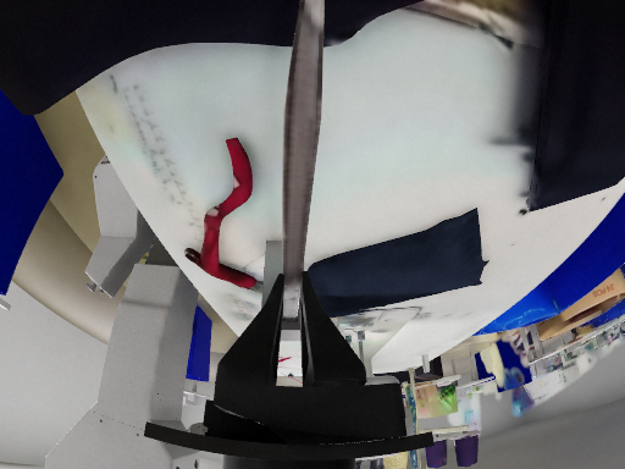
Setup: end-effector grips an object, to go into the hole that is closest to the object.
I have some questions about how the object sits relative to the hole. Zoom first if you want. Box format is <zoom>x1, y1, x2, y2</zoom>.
<zoom>220, 250, 350, 380</zoom>
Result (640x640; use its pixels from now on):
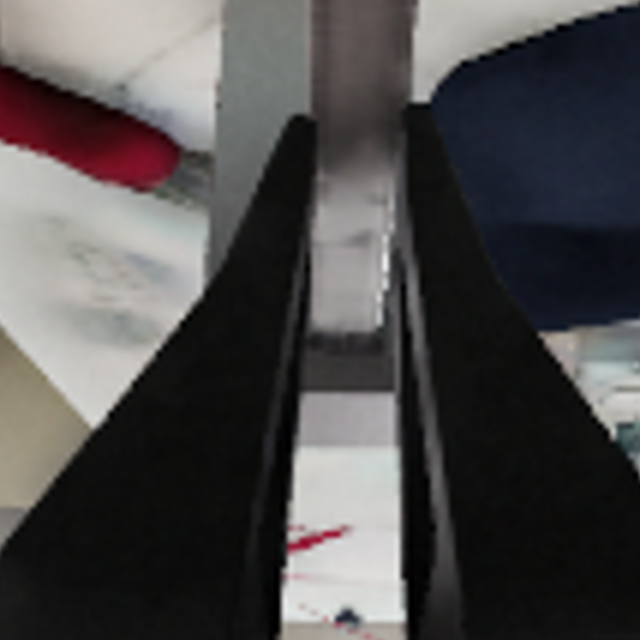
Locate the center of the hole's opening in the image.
[346, 343]
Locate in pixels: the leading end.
[347, 326]
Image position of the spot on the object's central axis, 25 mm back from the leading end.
[349, 273]
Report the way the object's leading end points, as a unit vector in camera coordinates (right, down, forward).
[-0.09, 0.59, 0.80]
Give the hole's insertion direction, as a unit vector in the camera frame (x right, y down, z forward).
[-0.07, 0.61, 0.79]
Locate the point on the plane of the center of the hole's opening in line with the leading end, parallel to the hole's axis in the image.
[347, 331]
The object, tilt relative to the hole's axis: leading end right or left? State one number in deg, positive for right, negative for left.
-1
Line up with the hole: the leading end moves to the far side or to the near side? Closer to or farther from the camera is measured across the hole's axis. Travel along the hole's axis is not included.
near side
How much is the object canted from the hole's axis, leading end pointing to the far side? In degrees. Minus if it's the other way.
1
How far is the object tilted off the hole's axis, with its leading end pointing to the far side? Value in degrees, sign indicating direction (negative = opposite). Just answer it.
1
